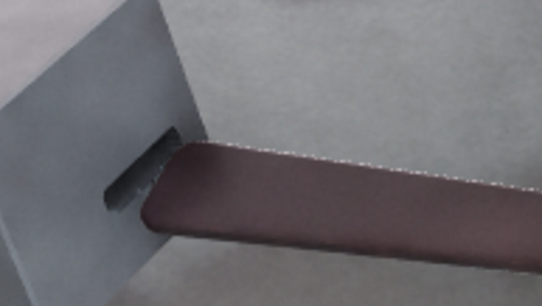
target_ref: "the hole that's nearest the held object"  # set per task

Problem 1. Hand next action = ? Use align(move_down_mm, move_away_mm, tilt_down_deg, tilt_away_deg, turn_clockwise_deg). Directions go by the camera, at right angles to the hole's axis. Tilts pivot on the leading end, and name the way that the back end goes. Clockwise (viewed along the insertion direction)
align(-1.3, 1.4, -1, -7, 12)
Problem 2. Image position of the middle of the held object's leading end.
(158, 184)
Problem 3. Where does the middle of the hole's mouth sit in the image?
(143, 171)
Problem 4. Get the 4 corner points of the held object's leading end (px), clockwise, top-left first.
(178, 137), (185, 152), (138, 231), (130, 216)
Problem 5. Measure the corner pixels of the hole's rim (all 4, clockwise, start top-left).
(100, 193), (174, 123), (184, 149), (111, 220)
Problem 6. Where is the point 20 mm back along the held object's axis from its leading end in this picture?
(305, 202)
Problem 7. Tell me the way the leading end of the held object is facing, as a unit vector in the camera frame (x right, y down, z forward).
[-0.88, -0.09, 0.47]
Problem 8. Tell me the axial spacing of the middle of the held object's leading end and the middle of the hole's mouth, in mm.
3.7
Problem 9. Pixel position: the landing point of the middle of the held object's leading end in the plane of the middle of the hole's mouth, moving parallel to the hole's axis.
(134, 181)
